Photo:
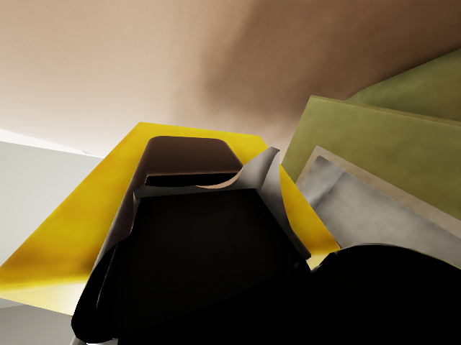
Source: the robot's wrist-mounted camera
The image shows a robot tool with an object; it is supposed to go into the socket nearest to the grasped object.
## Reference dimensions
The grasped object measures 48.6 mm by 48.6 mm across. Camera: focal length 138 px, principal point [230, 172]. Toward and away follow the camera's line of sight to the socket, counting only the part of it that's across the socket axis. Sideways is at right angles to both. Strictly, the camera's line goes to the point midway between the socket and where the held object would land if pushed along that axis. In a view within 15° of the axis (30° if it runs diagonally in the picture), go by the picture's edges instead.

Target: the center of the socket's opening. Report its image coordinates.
[334, 232]
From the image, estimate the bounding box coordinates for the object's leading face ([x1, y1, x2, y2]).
[237, 135, 345, 301]
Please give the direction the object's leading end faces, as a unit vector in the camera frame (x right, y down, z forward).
[0.97, 0.05, 0.24]
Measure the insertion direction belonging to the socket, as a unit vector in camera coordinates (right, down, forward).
[0.94, -0.03, 0.34]
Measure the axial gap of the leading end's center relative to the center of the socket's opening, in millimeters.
32
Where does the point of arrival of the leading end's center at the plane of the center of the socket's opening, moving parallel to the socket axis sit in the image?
[315, 204]
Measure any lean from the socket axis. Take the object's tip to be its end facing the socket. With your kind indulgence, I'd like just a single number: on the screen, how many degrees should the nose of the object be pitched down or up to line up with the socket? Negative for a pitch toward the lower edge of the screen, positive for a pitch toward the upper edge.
+7°
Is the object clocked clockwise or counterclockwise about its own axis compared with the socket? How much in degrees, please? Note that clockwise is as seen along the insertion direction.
5 deg clockwise
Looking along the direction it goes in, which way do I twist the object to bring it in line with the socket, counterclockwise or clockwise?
Twist it 5° counterclockwise.
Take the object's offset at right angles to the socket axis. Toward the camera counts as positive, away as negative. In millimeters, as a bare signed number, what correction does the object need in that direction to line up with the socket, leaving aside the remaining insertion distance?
3
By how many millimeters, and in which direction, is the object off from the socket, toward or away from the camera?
3 mm away from the camera
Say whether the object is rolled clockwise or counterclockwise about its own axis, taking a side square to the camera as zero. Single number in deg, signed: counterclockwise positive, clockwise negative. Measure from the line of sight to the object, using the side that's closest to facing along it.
33
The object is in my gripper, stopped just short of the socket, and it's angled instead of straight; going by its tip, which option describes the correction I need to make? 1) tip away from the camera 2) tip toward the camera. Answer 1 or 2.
1
